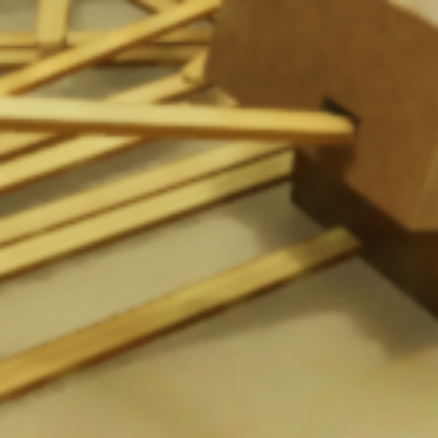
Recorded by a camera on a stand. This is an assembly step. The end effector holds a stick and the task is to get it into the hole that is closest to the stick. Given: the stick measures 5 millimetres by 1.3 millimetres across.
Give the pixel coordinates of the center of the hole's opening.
(339, 118)
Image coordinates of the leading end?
(348, 129)
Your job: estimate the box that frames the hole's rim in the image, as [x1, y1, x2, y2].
[317, 94, 361, 142]
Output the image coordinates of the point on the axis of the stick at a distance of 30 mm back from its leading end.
(74, 116)
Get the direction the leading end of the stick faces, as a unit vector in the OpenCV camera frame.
[0.87, 0.04, 0.49]
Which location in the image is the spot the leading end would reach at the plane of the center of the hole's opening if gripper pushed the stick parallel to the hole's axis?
(353, 129)
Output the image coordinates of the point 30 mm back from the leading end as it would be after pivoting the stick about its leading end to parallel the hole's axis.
(91, 128)
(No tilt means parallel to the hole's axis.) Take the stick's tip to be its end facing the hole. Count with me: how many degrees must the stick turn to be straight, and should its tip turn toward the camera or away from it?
6 degrees, away from the camera.
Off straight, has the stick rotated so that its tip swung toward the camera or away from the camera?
Toward the camera
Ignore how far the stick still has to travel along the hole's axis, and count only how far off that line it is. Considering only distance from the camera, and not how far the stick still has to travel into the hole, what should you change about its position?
Move it farther from the camera
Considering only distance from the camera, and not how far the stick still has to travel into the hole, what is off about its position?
It is too close to the camera
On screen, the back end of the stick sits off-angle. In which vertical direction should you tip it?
Down
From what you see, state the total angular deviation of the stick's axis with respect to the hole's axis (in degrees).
7°
